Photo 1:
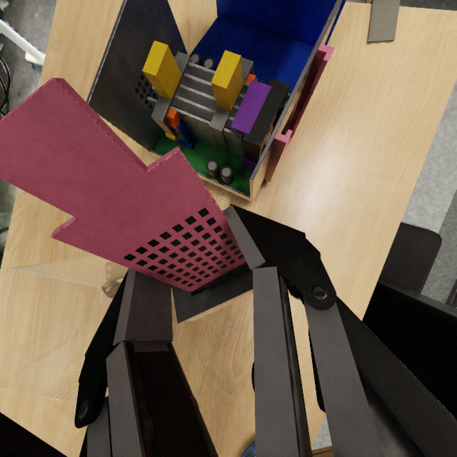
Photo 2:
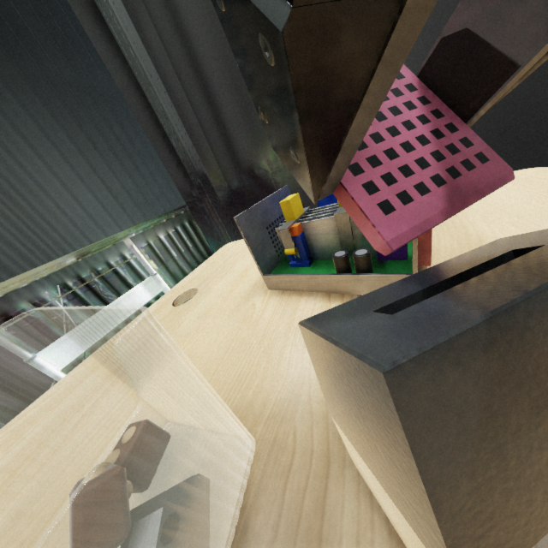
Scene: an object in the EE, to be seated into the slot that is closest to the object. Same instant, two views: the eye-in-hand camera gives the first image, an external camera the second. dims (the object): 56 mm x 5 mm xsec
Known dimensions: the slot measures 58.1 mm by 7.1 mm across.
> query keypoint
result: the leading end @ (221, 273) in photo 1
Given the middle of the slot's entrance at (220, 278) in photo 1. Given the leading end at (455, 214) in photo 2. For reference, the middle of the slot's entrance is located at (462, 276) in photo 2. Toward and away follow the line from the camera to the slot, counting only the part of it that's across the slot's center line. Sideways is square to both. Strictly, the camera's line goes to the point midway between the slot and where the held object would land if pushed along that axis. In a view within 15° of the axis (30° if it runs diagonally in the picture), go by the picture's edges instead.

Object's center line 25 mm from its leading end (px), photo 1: (204, 260)
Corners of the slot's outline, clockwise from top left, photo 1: (189, 288), (249, 261), (252, 268), (191, 296)
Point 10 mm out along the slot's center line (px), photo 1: (217, 276)
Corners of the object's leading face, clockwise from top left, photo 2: (383, 257), (501, 187), (517, 177), (394, 251)
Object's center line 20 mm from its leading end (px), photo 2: (411, 165)
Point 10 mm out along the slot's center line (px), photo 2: (450, 244)
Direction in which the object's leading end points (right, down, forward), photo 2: [0.50, 0.84, -0.20]
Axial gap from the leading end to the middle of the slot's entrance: 18 mm
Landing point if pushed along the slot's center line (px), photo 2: (477, 271)
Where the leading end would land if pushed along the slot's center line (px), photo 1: (226, 277)
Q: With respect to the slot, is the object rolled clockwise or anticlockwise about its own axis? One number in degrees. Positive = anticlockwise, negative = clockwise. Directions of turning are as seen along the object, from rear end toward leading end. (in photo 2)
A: 1
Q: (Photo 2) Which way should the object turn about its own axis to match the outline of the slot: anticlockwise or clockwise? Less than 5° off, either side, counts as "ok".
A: ok
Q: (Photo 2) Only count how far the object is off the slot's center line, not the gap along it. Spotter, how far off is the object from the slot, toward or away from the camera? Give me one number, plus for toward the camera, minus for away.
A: -3 mm
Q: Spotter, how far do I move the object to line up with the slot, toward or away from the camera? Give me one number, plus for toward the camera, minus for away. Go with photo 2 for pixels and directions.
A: +3 mm
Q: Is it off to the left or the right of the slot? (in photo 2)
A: right
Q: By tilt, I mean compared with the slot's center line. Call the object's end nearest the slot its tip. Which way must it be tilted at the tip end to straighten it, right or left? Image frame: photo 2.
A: left
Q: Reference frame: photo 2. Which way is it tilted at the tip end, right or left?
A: right
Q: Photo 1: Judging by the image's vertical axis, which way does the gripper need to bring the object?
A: Down
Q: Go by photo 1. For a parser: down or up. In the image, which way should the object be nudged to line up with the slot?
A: down
